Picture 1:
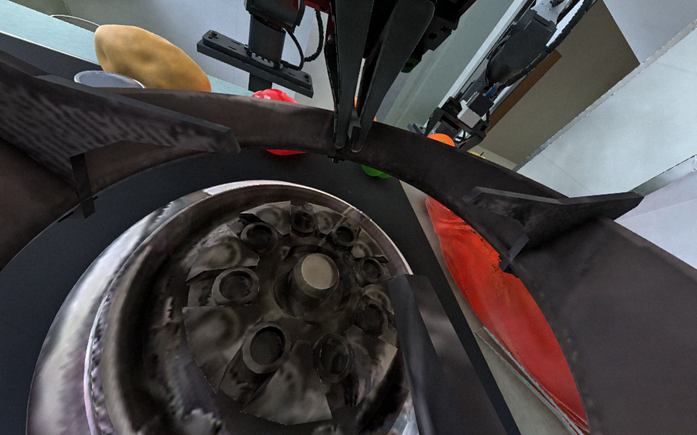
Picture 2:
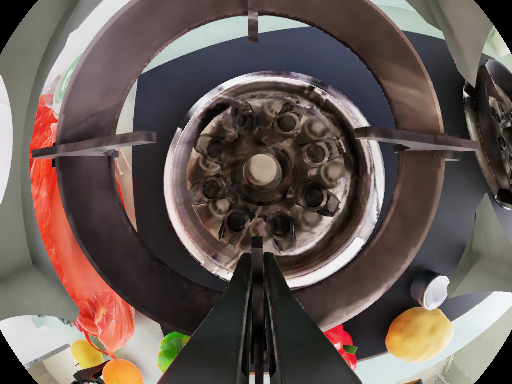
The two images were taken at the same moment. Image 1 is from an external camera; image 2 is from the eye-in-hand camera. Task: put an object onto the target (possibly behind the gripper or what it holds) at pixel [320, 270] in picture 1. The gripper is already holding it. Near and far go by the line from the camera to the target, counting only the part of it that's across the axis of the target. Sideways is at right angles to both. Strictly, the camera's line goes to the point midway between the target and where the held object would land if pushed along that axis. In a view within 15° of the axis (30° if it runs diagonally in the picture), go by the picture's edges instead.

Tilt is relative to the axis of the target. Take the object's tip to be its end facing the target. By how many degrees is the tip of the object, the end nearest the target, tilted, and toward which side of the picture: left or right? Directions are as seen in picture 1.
12.1° to the right
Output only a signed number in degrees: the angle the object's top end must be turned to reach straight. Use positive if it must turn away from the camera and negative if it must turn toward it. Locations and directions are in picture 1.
-3.4
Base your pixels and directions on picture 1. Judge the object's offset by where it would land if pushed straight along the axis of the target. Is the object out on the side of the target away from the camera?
No
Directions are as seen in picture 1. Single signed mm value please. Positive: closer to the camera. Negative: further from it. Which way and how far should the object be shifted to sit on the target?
-9
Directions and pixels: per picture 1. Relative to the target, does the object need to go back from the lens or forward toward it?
Back from the lens, 9 mm.
